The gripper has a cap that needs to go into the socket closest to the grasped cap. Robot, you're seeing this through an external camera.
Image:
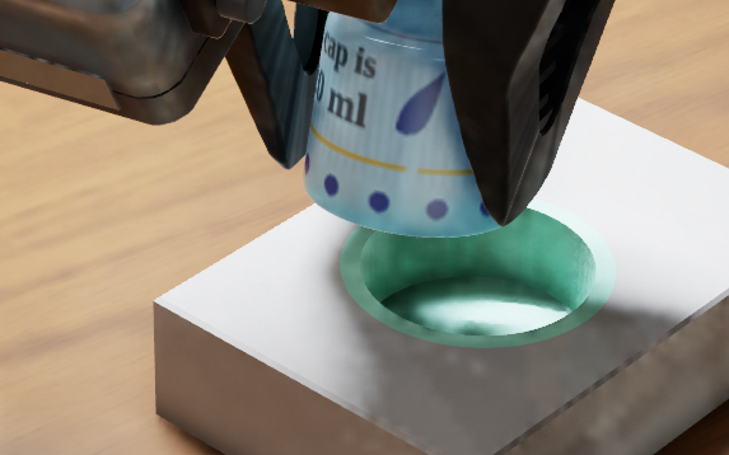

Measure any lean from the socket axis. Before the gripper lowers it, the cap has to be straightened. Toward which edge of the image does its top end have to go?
Left

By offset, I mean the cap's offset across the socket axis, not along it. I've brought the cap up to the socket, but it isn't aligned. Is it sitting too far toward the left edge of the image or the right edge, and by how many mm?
The left edge, 11 mm

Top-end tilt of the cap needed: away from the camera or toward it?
The top end needs tilting 13° toward the camera.

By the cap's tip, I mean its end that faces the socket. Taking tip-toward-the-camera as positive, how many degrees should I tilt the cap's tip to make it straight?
-13 degrees

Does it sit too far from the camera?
Yes.
